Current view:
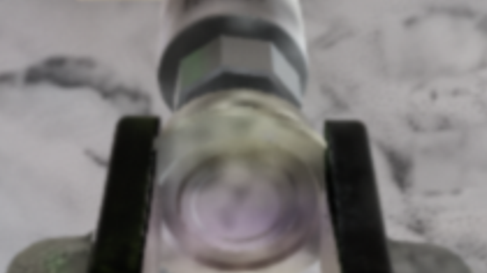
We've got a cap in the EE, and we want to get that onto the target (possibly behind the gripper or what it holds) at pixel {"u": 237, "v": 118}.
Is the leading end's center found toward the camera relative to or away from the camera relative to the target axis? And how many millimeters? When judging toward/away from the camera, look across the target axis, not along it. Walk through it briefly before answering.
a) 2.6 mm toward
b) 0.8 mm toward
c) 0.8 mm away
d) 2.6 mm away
Leading end at (238, 160), target at (237, 118)
Gap along the axis ≈ 15.1 mm
Pushed straight on, it lands at (236, 106)
Its miss has a component of 11.6 px toward the camera
Scale that way ≈ 4.44 px/mm
Offset = 11.6 / 4.44 = 2.6 mm
Answer: a
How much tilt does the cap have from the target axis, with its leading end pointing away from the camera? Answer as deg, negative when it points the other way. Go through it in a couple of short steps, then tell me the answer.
If it were straight, the cap would be seen about 39° from end-on
It's seen about 36° from end-on
Its back end leans 39 - 36 = 3° toward the camera, so its leading end points away from the camera
Answer: 3
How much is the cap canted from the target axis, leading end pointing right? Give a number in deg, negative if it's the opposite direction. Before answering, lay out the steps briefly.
Leading end at (238, 160)
10 mm back along its center line: (238, 196)
If it were straight, that would be at (239, 199)
The difference has a component of 1.4 px left
At about 6.24 px/mm, that's 1.4 / 6.24 = 0.2 mm
Its back end leans asin(0.2 / 10) = 1° that way, so its leading end points right
Answer: 1
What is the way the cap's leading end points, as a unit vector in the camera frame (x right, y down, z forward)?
[-0.01, -0.56, 0.83]
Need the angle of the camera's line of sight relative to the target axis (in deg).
37 degrees
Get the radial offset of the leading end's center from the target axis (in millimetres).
2.6 mm
